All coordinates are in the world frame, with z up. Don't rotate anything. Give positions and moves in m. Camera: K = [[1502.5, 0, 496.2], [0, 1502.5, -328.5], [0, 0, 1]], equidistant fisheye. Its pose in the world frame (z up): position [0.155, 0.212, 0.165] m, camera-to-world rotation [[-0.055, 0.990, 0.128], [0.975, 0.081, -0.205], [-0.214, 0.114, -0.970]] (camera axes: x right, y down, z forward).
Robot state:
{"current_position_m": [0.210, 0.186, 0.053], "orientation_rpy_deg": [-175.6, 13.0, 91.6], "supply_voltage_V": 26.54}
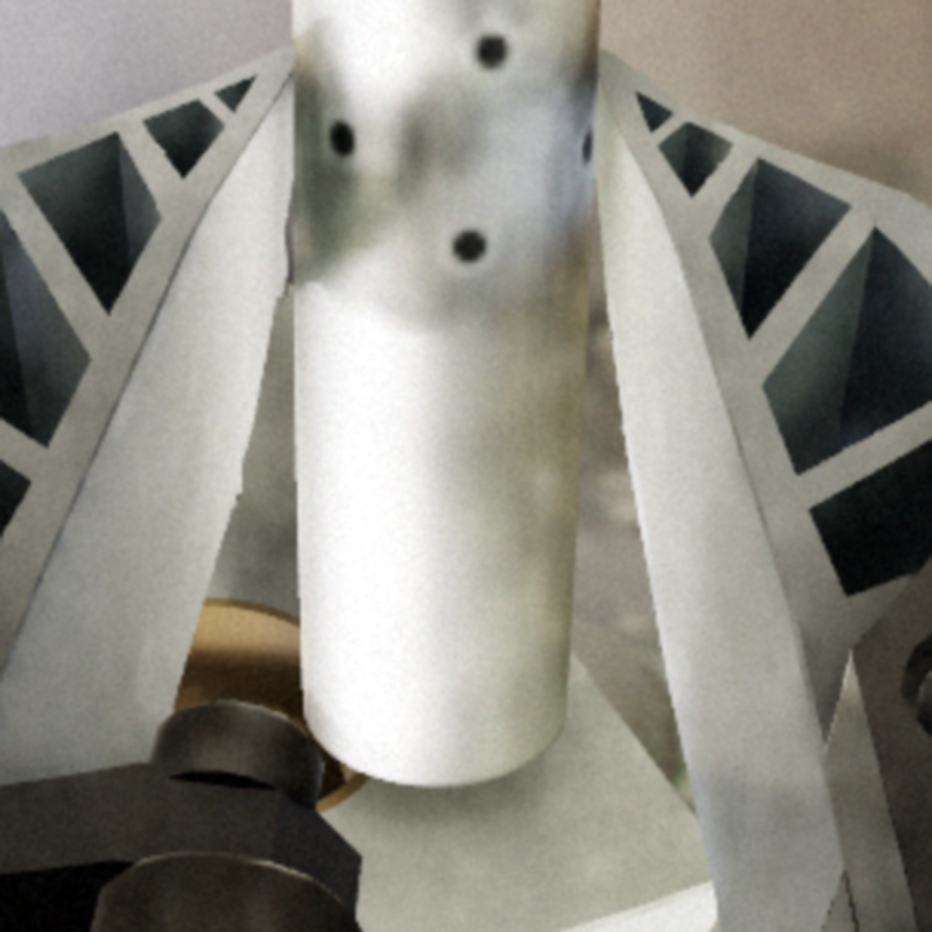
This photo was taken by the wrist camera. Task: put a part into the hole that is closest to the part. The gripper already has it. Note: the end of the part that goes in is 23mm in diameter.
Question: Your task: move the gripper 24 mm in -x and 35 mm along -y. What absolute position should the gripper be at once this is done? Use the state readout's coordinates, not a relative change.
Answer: [0.186, 0.151, 0.053]

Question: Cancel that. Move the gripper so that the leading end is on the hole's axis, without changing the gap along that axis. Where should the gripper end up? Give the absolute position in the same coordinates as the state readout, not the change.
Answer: [0.207, 0.169, 0.057]
